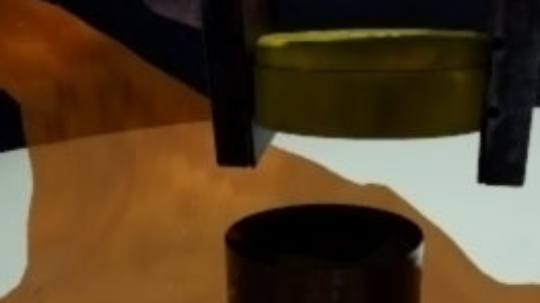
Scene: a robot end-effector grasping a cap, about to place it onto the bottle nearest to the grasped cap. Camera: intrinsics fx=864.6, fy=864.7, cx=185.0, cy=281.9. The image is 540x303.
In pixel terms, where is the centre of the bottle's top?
(322, 233)
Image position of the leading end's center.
(369, 122)
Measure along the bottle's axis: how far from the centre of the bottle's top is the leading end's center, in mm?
14.9 mm
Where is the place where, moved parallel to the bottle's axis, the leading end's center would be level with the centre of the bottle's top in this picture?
(367, 203)
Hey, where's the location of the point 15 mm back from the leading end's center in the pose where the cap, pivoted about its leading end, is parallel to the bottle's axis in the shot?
(372, 33)
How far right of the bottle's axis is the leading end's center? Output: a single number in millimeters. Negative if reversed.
7.6
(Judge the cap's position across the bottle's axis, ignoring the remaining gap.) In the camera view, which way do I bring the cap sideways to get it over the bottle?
To the left
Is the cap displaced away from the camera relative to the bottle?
Yes
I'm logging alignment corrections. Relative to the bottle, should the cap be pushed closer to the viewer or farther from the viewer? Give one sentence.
It should be pushed closer to the viewer.
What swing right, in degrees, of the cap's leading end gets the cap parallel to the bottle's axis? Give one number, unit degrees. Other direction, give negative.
1
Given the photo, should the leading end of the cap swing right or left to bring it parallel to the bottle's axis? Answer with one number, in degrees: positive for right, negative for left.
1
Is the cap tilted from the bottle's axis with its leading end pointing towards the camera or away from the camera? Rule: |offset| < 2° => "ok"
Towards
